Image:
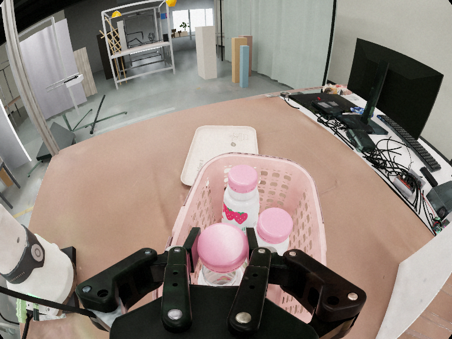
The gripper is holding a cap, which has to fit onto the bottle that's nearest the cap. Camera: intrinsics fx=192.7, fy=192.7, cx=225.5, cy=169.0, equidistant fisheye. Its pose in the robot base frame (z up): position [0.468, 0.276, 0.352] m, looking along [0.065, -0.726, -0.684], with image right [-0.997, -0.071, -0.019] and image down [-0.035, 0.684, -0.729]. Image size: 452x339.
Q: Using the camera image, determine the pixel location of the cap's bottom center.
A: (223, 251)
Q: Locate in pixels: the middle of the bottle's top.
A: (219, 269)
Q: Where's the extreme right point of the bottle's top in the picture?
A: (237, 267)
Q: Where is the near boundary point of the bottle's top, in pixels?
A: (221, 286)
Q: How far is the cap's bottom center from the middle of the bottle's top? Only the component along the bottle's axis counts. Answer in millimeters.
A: Unclear from this far: probably 13 to 33 mm. A closer look would settle it.
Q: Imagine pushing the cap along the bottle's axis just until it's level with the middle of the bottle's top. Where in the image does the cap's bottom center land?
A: (224, 262)
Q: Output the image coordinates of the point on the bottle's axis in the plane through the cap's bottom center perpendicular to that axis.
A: (218, 259)
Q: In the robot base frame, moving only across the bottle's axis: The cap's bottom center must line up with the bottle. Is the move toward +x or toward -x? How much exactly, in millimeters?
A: 3.5 mm +x
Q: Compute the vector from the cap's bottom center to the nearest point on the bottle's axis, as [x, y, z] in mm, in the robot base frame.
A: [3.5, 7.7, 0.0]
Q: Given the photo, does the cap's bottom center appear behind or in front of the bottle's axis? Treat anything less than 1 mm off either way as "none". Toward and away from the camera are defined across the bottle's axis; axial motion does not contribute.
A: Behind
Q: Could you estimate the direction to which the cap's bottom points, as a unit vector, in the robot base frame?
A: [-0.02, 0.01, -1.00]
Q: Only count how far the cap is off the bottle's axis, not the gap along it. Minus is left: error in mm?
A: 4.9 mm
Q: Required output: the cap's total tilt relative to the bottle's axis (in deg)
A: 1
